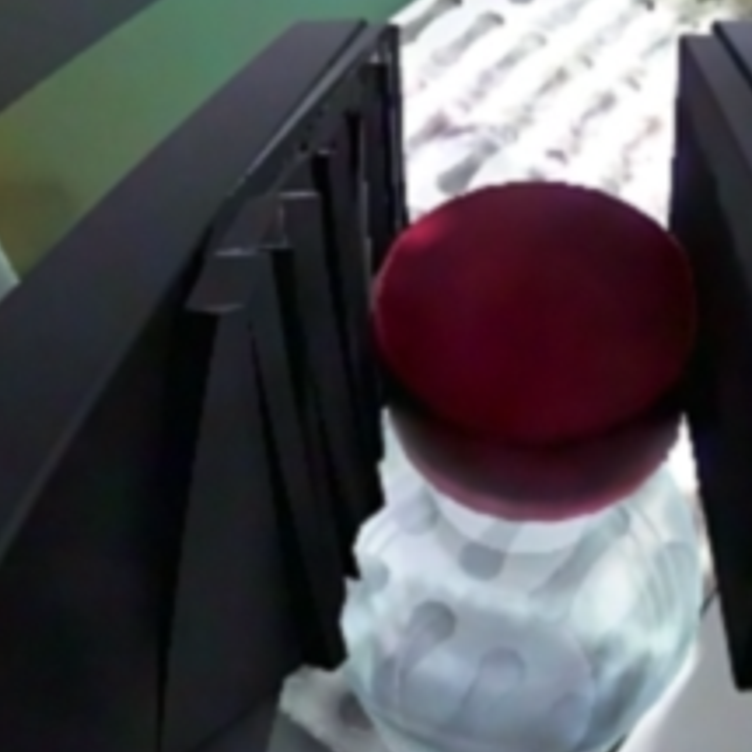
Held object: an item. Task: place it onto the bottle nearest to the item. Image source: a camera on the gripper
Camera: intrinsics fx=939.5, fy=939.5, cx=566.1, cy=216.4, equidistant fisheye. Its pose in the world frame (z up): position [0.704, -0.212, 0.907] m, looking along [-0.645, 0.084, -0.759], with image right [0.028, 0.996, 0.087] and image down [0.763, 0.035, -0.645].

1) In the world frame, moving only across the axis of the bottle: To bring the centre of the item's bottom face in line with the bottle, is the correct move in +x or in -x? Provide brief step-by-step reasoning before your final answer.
Move right ≈ -0.4 mm, along [0.11, 0.99, 0.00]
Move away from the camera ≈ 5.5 mm, along [-0.99, 0.11, 0.00]
x: -0.4 × 0.11 + 5.5 × -0.99 = -5.5 mm
So: -x
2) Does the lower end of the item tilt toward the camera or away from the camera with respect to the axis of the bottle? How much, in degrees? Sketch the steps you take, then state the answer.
If it were straight, the item would be seen about 30° from end-on
It's seen about 31° from end-on
Its back end leans 31 - 30 = 1° away from the camera, so its lower end points toward the camera
So: Toward, 1°
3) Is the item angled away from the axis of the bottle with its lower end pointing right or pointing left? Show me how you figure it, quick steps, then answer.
Lower end at [536, 392]
10 mm back along its center line: [536, 325]
If it were straight, that would be at [544, 328]
The difference has a component of 8.4 px left
At about 13.01 px/mm, that's 8.4 / 13.01 = 0.6 mm
Its back end leans asin(0.6 / 10) = 3° that way, so its lower end points right
So: Right
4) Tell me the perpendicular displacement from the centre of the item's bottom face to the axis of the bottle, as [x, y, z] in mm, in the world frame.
[-5.5, 0.2, 0.0]
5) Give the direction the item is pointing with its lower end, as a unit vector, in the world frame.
[0.03, 0.06, -1.00]
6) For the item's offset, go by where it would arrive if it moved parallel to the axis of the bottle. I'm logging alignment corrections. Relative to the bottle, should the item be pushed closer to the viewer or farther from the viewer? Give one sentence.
It should be pushed farther from the viewer.
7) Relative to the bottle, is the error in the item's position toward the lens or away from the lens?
Toward the lens
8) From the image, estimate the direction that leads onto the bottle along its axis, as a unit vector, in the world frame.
[0.00, 0.00, -1.00]
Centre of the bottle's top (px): [524, 462]
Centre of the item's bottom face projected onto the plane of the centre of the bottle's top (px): [522, 507]
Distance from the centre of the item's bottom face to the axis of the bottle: 5.5 mm
